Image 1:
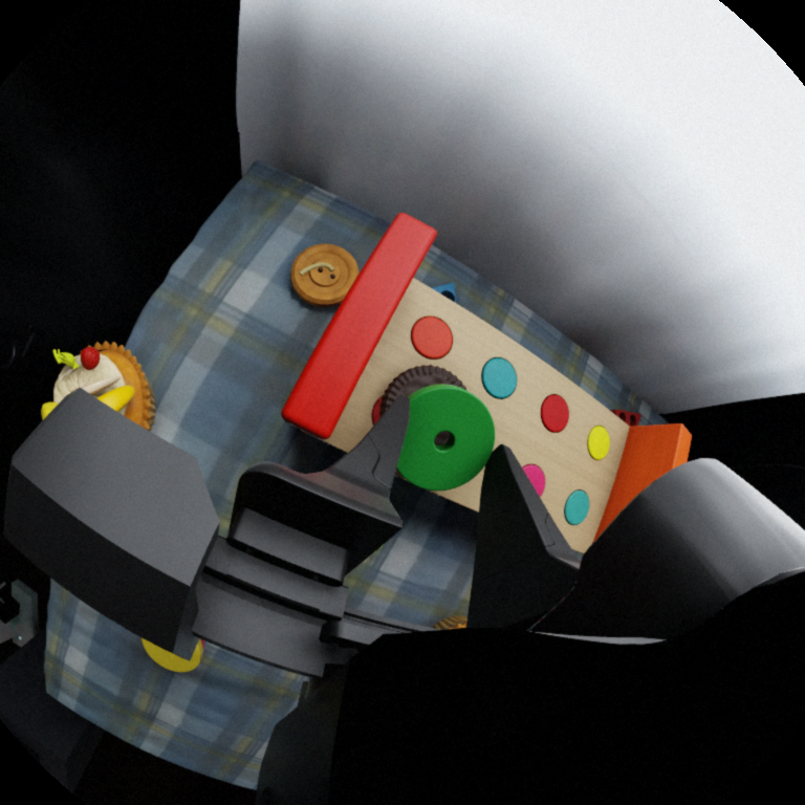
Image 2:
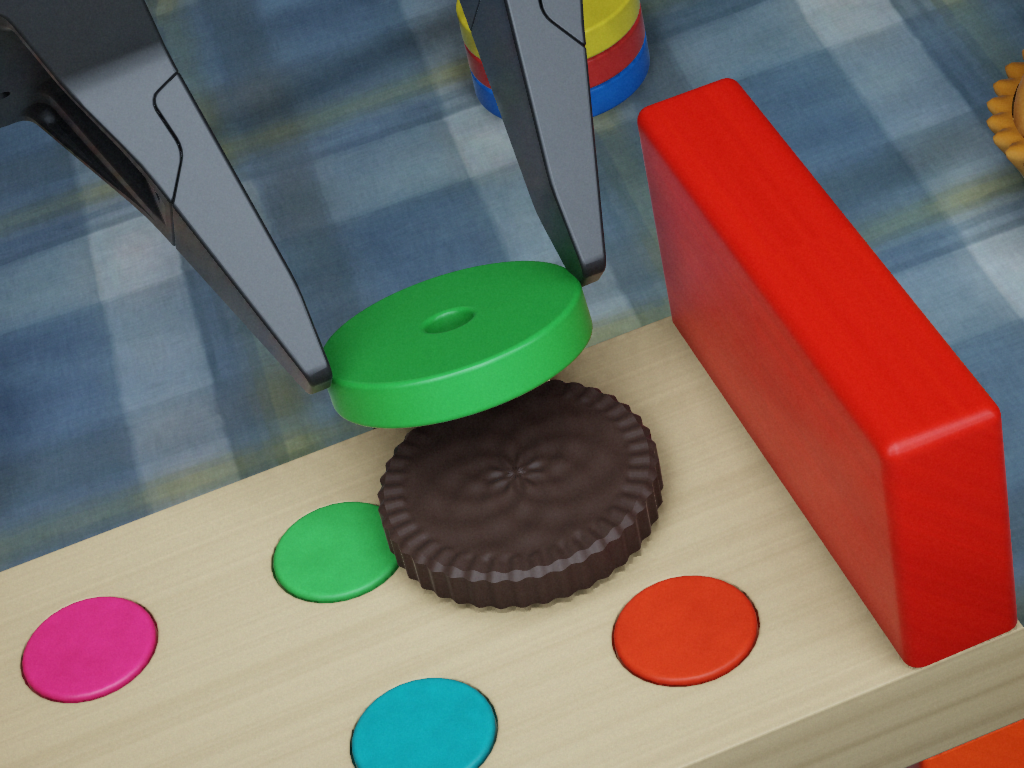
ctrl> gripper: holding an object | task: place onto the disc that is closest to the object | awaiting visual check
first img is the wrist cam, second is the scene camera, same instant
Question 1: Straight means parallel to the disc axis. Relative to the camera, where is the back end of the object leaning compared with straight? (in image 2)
Away from the camera

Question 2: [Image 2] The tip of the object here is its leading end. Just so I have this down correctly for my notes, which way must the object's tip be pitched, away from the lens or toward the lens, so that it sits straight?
Away

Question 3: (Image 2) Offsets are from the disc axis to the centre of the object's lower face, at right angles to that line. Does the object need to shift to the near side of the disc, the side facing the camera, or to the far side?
near

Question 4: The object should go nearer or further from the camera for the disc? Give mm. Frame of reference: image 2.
Nearer, 9 mm.
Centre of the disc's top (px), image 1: [431, 413]
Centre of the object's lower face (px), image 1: [439, 435]
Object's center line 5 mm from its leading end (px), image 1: [442, 439]
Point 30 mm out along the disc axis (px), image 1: [459, 409]
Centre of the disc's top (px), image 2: [514, 469]
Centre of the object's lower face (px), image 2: [462, 363]
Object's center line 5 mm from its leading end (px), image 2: [453, 335]
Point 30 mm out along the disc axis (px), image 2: [479, 328]
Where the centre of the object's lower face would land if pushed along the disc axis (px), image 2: [481, 436]
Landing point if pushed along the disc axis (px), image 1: [426, 435]

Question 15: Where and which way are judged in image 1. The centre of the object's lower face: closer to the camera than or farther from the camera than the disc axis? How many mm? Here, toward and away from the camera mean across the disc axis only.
3 mm closer

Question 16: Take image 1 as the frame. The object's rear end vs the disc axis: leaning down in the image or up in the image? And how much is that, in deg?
16 degrees down

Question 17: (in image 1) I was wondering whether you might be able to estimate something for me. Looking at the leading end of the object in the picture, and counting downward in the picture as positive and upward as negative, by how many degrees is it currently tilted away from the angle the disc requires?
-16°

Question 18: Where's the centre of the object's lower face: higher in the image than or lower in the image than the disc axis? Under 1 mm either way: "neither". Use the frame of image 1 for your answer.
Lower

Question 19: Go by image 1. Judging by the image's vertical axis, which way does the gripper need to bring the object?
Up
